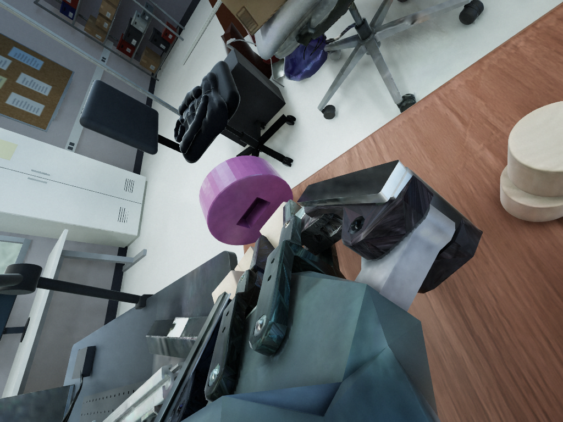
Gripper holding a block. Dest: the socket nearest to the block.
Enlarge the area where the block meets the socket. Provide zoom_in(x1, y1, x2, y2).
zoom_in(230, 110, 350, 230)
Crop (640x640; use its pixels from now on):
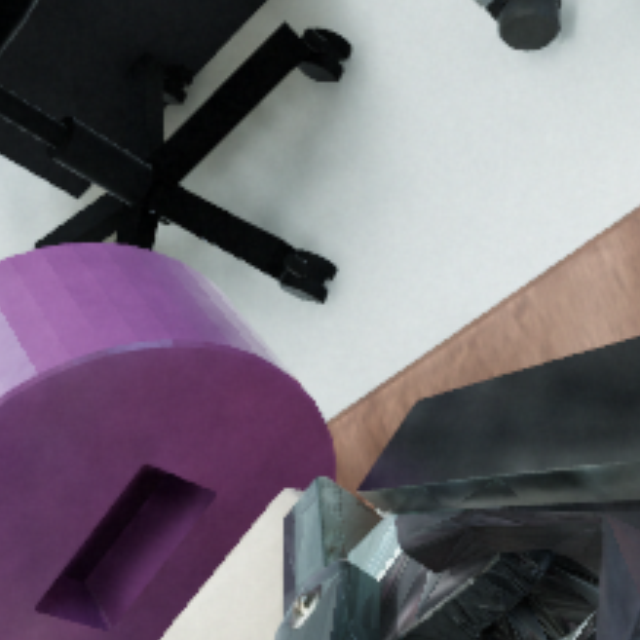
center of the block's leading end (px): (246, 570)
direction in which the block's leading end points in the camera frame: [-0.60, -0.66, 0.45]
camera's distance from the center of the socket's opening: 20.2 cm
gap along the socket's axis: 27.7 mm
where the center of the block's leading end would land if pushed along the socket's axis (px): (170, 456)
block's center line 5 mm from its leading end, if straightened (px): (261, 593)
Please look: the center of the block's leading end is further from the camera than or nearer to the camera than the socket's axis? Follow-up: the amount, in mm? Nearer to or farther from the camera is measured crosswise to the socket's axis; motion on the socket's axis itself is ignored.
nearer, 12.8 mm
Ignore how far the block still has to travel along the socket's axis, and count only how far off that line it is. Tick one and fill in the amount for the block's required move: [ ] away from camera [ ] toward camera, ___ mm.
Away from camera, 12.8 mm
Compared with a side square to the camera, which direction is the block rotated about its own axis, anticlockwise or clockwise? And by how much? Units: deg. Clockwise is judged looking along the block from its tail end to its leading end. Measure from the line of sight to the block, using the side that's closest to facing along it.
anticlockwise, 20.6 degrees
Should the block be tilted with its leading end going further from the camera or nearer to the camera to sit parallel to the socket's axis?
further
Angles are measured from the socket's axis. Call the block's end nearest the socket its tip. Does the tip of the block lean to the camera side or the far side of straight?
It leans to the camera side, by 13.1°.
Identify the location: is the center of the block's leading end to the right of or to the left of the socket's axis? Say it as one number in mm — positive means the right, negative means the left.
13.9
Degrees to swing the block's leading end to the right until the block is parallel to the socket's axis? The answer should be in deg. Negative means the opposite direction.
7.2
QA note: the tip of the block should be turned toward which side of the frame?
Right
